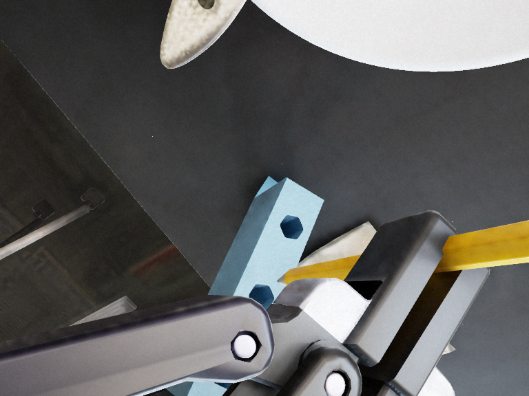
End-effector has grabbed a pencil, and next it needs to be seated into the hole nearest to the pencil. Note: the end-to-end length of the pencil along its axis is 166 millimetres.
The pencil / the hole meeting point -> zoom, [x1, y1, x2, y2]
[210, 250, 310, 350]
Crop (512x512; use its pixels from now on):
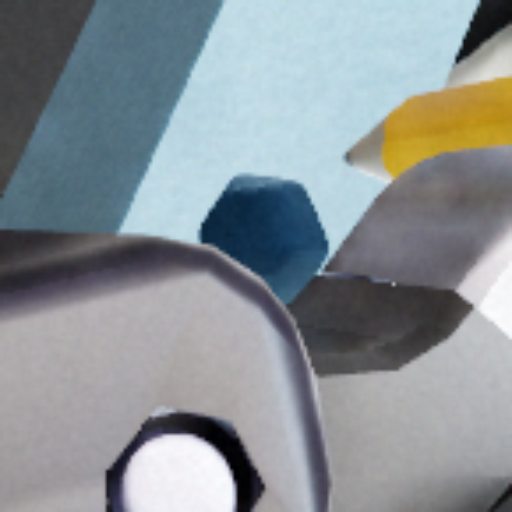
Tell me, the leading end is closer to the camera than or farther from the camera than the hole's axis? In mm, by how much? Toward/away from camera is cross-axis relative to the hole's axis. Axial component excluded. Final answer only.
closer, 1 mm
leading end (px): [348, 158]
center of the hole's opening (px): [264, 241]
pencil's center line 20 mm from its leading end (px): [463, 140]
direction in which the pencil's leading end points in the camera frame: [-0.39, 0.23, 0.89]
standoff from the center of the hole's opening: 21 mm
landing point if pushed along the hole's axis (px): [250, 174]
